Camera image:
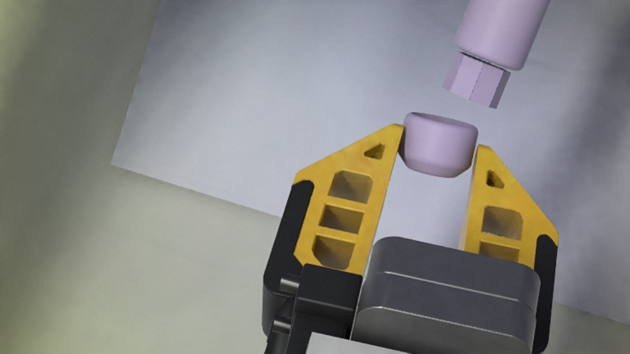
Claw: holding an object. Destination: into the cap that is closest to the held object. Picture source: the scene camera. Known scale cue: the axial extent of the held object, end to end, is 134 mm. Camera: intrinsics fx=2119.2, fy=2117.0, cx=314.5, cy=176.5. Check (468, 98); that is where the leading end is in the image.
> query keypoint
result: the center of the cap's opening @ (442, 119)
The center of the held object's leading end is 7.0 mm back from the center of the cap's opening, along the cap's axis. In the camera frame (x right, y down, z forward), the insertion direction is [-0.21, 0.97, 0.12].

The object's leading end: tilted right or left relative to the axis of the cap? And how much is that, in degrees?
left, 10°

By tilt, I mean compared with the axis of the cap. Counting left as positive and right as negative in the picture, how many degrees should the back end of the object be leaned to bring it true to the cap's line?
10°

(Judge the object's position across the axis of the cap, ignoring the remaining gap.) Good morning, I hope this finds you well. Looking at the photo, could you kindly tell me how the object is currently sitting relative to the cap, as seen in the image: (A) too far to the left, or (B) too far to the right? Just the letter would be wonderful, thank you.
B

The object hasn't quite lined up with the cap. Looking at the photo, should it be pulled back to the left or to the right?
It should be pulled back to the left.

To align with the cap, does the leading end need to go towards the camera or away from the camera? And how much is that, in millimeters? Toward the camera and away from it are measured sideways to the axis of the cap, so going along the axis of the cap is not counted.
Unclear from this view: somewhere between 21.0 mm towards and 6.0 mm towards. A closer look or another angle would help.
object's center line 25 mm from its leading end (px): (501, 17)
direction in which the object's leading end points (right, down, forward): [-0.37, 0.92, 0.12]
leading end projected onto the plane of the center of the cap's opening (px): (463, 121)
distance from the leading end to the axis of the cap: 10.8 mm
